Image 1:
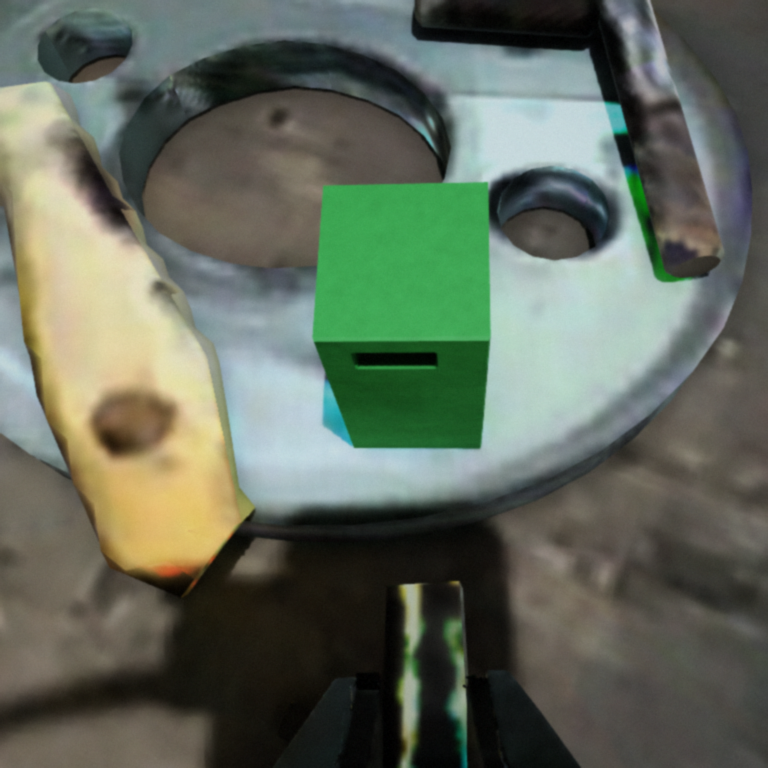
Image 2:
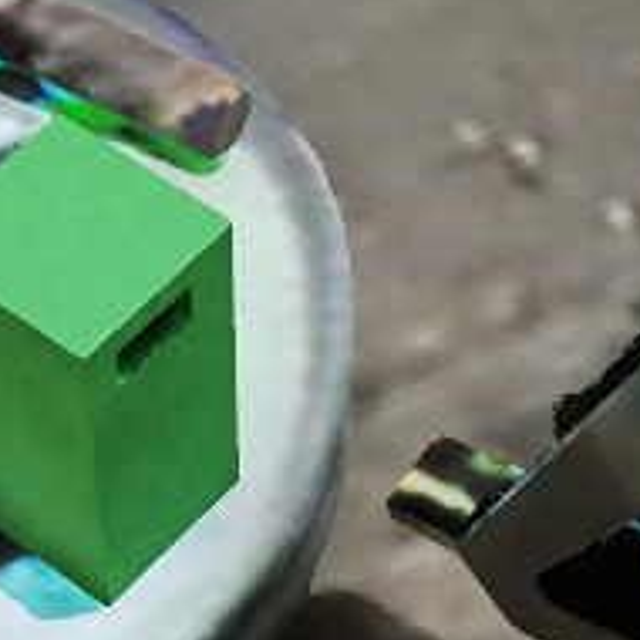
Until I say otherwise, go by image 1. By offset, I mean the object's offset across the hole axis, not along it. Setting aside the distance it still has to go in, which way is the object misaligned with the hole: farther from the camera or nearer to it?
Farther

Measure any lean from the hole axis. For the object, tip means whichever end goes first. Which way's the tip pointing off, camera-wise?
Away from the camera.

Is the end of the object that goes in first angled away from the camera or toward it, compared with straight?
away

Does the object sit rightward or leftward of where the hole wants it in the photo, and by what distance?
Rightward, 5 mm

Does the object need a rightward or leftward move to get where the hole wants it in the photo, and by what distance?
Leftward, 5 mm

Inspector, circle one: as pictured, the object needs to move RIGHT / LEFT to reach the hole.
Left
